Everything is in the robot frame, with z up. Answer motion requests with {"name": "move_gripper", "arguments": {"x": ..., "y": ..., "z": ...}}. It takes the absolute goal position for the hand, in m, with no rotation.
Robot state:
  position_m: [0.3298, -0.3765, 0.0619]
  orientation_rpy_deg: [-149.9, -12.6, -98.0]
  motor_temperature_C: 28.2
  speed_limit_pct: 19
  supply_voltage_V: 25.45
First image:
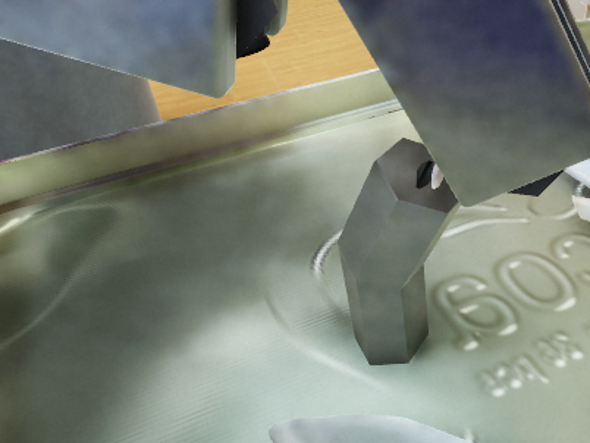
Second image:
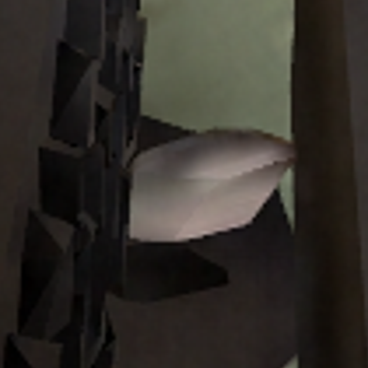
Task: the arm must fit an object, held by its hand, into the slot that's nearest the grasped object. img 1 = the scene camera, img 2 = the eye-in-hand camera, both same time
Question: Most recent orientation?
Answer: [-149.9, -12.6, -98.0]
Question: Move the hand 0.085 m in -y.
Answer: {"name": "move_gripper", "arguments": {"x": 0.3298, "y": -0.4615, "z": 0.0619}}
